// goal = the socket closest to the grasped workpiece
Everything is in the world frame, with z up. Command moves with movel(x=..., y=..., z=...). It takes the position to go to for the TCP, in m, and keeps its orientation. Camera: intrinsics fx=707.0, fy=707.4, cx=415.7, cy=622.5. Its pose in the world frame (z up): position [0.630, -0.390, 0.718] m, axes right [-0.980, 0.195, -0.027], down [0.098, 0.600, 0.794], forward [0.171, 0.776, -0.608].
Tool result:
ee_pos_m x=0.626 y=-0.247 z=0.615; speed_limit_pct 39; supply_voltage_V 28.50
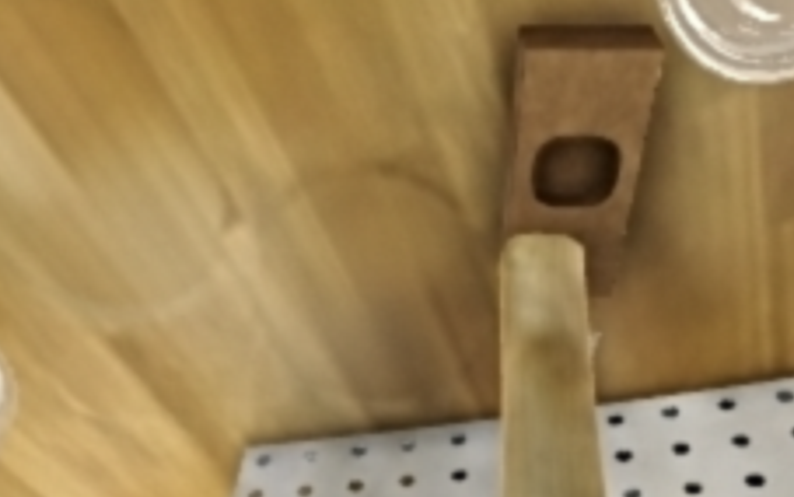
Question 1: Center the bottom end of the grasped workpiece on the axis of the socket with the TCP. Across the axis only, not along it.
movel(x=0.611, y=-0.259, z=0.615)
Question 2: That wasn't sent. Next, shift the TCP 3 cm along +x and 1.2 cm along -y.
movel(x=0.656, y=-0.259, z=0.615)
